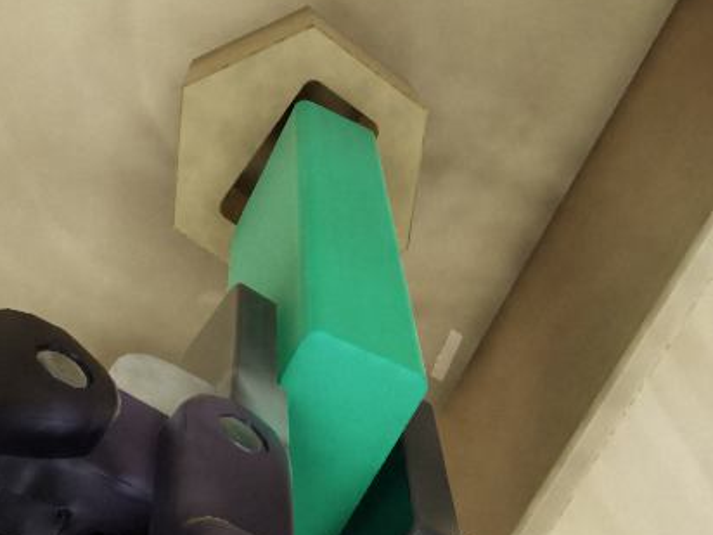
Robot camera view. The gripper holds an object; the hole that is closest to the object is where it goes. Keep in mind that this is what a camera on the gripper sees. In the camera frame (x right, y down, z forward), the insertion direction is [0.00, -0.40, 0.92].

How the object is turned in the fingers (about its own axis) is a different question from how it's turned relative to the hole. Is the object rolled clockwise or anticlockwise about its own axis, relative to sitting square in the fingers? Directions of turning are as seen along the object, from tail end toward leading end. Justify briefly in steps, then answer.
Across its leading end, its midline runs from (263, 169) to (341, 205)
Square in the fingers, that would run from (266, 163) to (337, 211)
So it's rolled about 10° anticlockwise
Final answer: anticlockwise
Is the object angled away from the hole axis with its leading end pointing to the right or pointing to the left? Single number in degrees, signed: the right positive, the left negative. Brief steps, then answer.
Leading end at (302, 188)
50 mm back along its center line: (307, 308)
If it were straight, that would be at (311, 272)
The difference has a component of 2.9 px to the left
At about 7.21 px/mm, that's 2.9 / 7.21 = 0.4 mm
Its tail end leans asin(0.4 / 50) = 0° that way
Final answer: 0
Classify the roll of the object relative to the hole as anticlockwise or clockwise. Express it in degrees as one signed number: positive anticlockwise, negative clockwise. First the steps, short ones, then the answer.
Across its leading end, its midline runs from (263, 169) to (341, 205)
Matched to the hole, that would run from (267, 163) to (337, 212)
So it's rolled about 10° anticlockwise
Final answer: 10
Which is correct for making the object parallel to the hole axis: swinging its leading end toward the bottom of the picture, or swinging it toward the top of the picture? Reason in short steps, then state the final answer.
Leading end at (302, 188)
50 mm back along its center line: (307, 308)
If it were straight, that would be at (311, 272)
The difference has a component of 36.6 px toward the bottom of the picture
At about 6.91 px/mm, that's 36.6 / 6.91 = 5.3 mm
Its tail end leans asin(5.3 / 50) = 6° that way, so its leading end points toward the top of the picture
Final answer: down
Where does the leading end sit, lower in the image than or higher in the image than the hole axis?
lower
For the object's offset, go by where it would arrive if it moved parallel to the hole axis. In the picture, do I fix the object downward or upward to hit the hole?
Fix it upward in the picture.
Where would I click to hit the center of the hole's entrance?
(297, 170)
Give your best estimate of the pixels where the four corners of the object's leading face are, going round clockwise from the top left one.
(299, 95), (379, 133), (305, 274), (228, 240)
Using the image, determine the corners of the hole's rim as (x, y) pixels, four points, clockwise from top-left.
(310, 74), (383, 128), (285, 260), (214, 210)
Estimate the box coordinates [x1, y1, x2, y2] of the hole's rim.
[214, 74, 383, 260]
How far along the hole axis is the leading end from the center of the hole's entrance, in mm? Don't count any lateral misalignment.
Unclear from nearly end-on: roughly 0 to 14 mm. A side view would help.
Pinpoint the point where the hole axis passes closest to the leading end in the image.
(298, 177)
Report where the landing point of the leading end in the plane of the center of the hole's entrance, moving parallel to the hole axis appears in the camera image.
(301, 180)
